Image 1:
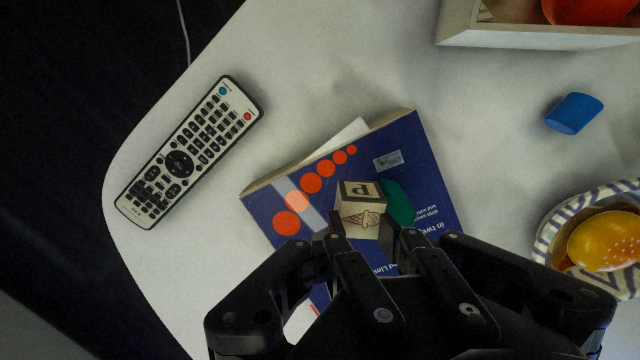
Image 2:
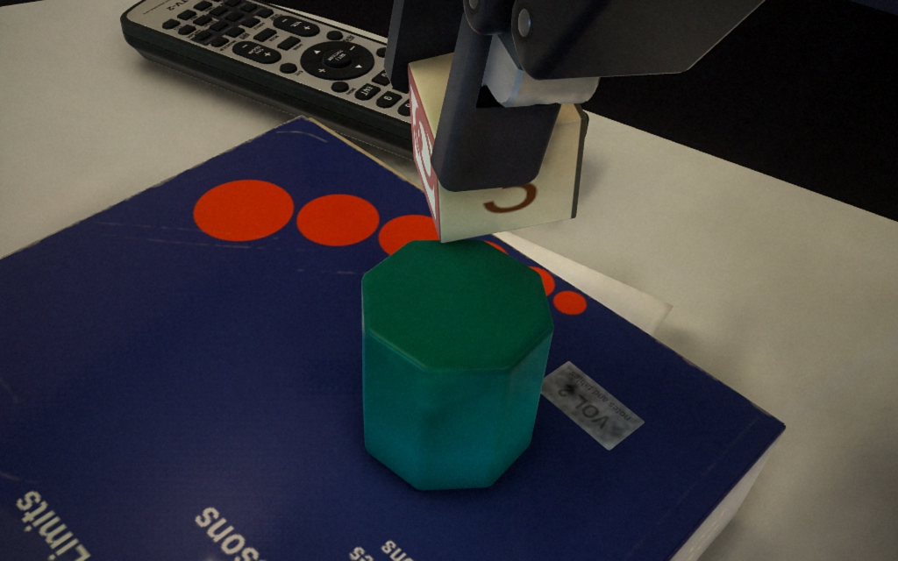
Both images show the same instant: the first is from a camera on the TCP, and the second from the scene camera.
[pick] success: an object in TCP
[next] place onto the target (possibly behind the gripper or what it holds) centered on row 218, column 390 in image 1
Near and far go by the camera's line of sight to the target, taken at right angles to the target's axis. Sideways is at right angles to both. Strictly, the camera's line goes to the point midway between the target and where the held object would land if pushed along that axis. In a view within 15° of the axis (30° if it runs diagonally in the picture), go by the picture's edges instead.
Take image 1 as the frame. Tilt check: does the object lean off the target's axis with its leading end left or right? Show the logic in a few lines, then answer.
Leading end at [354, 197]
20 mm back along its center line: [358, 213]
If it were straight, that would be at [356, 210]
The difference has a component of 0.9 px right
At about 1.47 px/mm, that's 0.9 / 1.47 = 0.6 mm
Its rear end leans asin(0.6 / 20) = 2° that way, so its leading end points left
Answer: left
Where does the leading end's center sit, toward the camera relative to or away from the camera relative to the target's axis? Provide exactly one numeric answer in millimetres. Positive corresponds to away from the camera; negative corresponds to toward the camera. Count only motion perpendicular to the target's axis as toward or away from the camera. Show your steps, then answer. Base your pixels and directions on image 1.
Image 1: leading end at [354, 197], target at [390, 218]
Image 2: leading end at [492, 187], target at [456, 299]
Let g be the gap along the axis, d the offset away from image 1's camera, and s the offset to the right in image 1
s ≈ -21.4 mm
In image 1 it looks -23.8 mm out along the axis: 0.52 g + 0.85 d + 0.09 s = -23.8
In image 2 it looks 26.1 mm out along the axis: 0.72 g - 0.47 d - 0.51 s = 26.1
Solving: g = 3.1 mm, d = -27.6 mm
Answer: -27.6
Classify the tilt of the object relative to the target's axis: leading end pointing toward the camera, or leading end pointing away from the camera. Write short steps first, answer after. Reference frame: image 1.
If it were straight, the object would be seen about 25° from end-on
It's seen about 32° from end-on
Its rear end leans 32 - 25 = 7° away from the camera, so its leading end points toward the camera
Answer: toward
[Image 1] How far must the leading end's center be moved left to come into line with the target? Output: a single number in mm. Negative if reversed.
-21.4
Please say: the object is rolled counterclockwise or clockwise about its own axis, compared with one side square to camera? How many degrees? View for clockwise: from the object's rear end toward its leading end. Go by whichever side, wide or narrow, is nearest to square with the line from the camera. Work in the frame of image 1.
clockwise, 22°
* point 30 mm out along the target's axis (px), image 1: [400, 240]
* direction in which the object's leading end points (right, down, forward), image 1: [-0.02, -0.45, 0.89]
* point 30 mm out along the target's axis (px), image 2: [466, 180]
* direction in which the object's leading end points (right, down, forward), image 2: [0.03, 0.65, 0.76]
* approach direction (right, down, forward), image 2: [-0.06, 0.73, 0.68]
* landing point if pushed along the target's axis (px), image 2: [491, 198]
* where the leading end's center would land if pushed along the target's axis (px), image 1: [354, 196]
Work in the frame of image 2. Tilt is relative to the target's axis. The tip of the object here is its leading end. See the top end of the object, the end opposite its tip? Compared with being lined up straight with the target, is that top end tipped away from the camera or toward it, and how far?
Toward the camera, 7 degrees.
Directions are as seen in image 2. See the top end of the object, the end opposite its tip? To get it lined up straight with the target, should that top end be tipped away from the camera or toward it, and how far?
Away from the camera, 7 degrees.
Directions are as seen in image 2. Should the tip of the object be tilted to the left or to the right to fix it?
The tip should be tilted to the left.
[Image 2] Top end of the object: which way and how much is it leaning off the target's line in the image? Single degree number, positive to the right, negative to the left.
-4°
